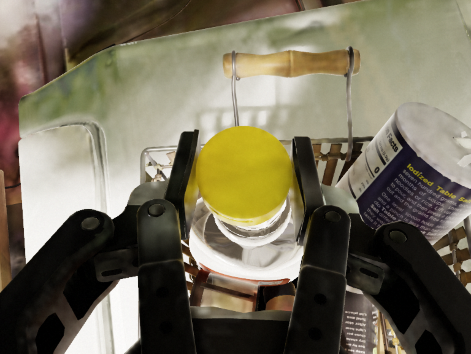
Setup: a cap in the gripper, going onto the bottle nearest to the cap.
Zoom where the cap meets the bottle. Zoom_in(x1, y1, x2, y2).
zoom_in(170, 100, 330, 260)
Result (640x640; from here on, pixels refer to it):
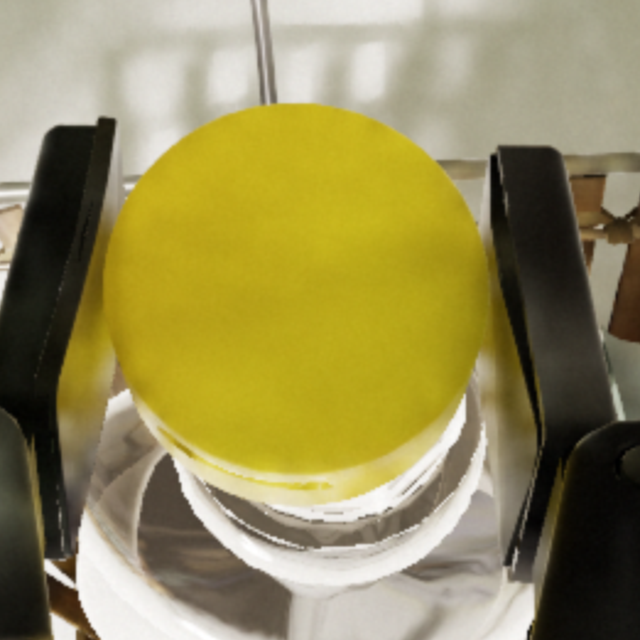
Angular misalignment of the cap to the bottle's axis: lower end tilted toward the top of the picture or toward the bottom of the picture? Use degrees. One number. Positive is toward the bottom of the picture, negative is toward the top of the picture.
+0.1
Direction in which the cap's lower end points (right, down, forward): [0.02, 0.28, 0.96]
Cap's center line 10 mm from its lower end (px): (296, 300)
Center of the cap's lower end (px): (296, 329)
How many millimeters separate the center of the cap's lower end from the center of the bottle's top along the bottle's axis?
Can't tell exactly when looking along the axis: probably 0 to 19 mm. A side view would settle it.
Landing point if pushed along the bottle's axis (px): (295, 359)
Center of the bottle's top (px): (333, 360)
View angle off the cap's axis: 15.4 degrees
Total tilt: 0.5 degrees
